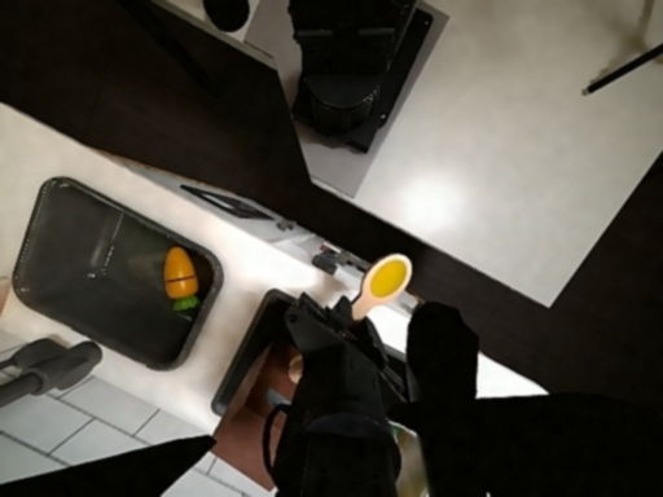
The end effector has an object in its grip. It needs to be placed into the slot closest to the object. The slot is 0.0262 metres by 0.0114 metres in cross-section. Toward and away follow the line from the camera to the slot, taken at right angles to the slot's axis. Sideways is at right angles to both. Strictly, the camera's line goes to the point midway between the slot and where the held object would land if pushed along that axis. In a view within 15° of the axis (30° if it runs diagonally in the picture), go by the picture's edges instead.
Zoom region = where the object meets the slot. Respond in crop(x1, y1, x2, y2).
crop(210, 340, 340, 470)
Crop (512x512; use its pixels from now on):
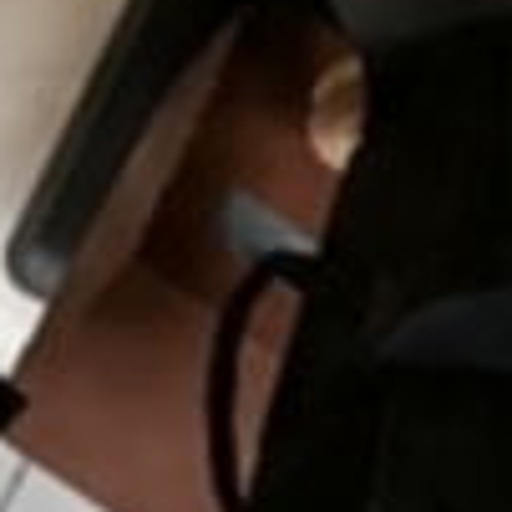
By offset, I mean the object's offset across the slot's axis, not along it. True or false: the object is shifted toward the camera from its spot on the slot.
False
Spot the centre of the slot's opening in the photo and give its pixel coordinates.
[275, 247]
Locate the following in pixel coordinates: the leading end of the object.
[327, 149]
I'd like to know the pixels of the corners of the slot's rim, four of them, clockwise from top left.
[237, 190], [326, 256], [315, 306], [220, 237]
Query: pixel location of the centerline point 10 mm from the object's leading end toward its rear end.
[355, 118]
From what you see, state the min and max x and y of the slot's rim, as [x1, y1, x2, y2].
[220, 190, 326, 306]
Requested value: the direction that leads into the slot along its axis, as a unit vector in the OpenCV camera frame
[-0.65, 0.75, 0.11]
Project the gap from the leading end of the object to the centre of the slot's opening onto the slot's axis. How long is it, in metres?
0.0175 m
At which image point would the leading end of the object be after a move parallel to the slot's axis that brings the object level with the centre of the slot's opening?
[281, 200]
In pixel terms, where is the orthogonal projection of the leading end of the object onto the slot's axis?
[324, 194]
